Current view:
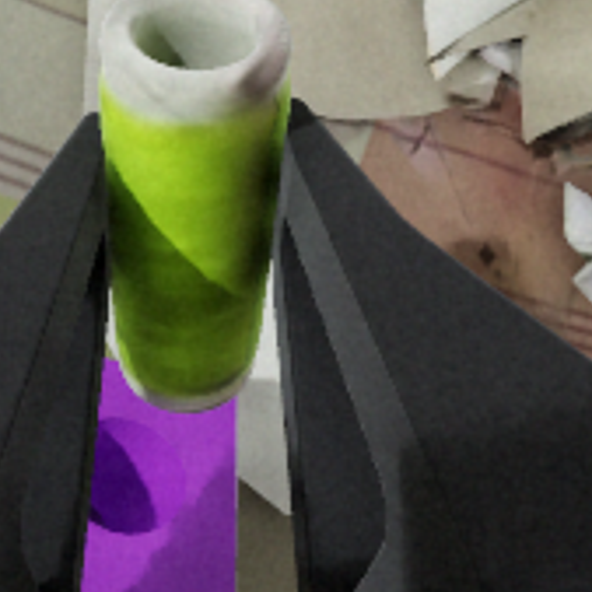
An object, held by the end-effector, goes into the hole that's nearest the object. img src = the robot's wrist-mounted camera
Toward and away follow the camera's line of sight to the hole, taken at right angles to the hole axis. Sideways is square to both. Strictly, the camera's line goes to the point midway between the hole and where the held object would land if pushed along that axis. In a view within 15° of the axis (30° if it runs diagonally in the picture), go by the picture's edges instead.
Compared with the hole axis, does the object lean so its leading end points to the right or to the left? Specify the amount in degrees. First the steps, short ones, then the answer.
Leading end at (186, 360)
50 mm back along its center line: (193, 130)
If it were straight, that would be at (354, 161)
The difference has a component of 138.1 px to the left
At about 8.45 px/mm, that's 138.1 / 8.45 = 16.3 mm
Its back end leans asin(16.3 / 50) = 19° that way, so its leading end points to the right
=> right, 19 deg
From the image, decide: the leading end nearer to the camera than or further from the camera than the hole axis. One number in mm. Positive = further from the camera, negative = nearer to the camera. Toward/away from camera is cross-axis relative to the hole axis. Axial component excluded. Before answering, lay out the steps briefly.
Leading end at (186, 360), hole at (124, 475)
Gap along the axis ≈ 24.6 mm
Pushed straight in, it lands at (130, 421)
Its miss has a component of 44.0 px further from the camera
Scale that way ≈ 4.91 px/mm
Offset = 44.0 / 4.91 = 9.0 mm
=> 9.0
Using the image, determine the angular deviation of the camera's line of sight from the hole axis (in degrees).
29 deg
